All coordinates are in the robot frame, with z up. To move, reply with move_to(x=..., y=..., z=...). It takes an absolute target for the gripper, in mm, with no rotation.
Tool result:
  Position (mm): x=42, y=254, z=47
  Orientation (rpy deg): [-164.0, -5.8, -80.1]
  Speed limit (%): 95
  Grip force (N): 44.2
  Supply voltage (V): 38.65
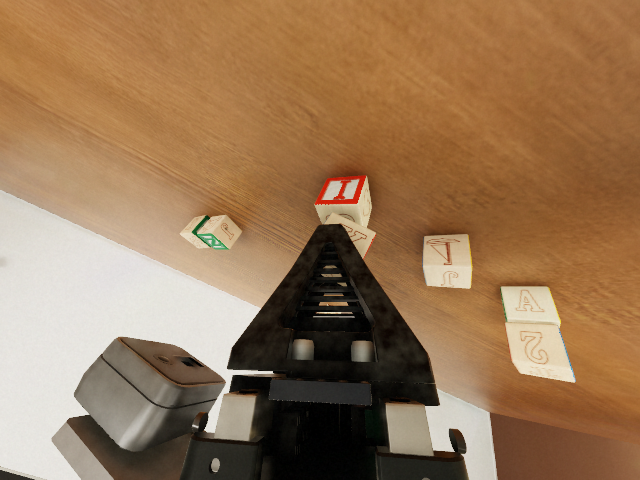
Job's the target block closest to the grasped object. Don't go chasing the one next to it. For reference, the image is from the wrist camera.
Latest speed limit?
95%

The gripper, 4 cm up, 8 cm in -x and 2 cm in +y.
move_to(x=-38, y=274, z=87)

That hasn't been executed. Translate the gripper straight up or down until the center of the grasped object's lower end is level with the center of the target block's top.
move_to(x=42, y=254, z=40)
